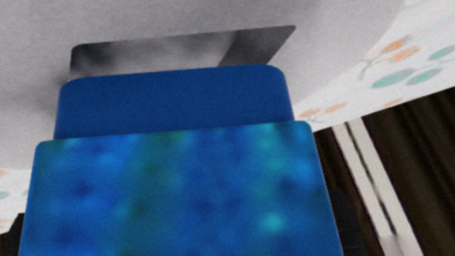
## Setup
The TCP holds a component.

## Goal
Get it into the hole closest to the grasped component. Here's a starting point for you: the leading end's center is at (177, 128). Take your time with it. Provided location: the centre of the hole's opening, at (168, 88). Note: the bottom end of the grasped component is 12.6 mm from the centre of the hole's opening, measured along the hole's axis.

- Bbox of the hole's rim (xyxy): [62, 24, 300, 140]
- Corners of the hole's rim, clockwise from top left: (71, 44), (300, 24), (224, 114), (62, 140)
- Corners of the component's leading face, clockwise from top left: (50, 78), (289, 60), (266, 162), (101, 175)
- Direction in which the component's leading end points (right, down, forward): [-0.06, -0.81, 0.58]
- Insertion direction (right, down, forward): [-0.26, -0.88, 0.40]
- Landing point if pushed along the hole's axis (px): (167, 90)
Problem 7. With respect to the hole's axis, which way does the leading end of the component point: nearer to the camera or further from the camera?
Further
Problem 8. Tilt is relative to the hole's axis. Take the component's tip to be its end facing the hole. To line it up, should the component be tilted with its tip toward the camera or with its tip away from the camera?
Tilt it 12° with its tip toward the camera.
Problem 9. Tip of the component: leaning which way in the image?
Right
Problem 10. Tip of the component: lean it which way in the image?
Left
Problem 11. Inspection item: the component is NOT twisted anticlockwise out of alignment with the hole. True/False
False
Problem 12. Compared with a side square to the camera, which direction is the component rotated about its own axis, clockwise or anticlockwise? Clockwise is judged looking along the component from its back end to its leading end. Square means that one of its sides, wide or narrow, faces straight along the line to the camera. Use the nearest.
Anticlockwise
